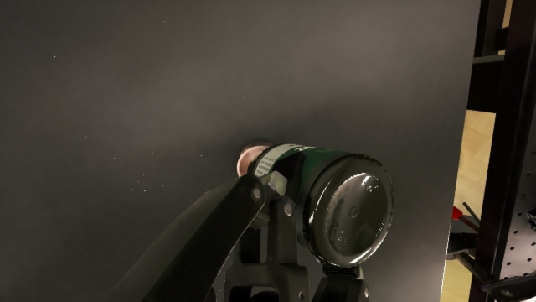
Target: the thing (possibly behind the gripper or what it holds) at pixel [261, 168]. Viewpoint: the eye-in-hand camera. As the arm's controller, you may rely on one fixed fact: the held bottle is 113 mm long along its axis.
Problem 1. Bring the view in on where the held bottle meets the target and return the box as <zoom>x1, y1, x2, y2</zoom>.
<zoom>190, 82, 410, 302</zoom>
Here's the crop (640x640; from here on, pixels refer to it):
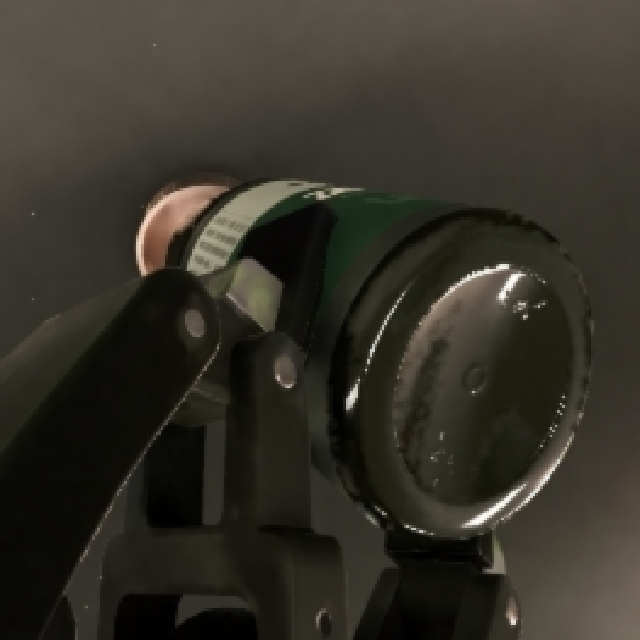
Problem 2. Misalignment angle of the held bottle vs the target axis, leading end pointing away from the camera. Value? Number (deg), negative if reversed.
11
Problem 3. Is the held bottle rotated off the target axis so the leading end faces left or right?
Left
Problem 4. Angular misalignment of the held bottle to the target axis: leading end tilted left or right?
Left
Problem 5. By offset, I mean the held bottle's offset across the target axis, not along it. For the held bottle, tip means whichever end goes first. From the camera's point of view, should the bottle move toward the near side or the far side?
Toward the far side.
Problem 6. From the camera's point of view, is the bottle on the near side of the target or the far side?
The near side.
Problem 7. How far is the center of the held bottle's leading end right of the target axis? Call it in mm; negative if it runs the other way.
8.0
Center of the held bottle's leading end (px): (229, 262)
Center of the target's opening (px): (206, 252)
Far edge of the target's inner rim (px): (210, 309)
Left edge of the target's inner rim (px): (141, 255)
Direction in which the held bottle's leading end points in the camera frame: [-0.42, -0.10, 0.90]
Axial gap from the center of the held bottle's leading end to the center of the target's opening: 15.1 mm
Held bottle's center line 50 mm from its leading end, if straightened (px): (236, 338)
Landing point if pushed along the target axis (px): (227, 245)
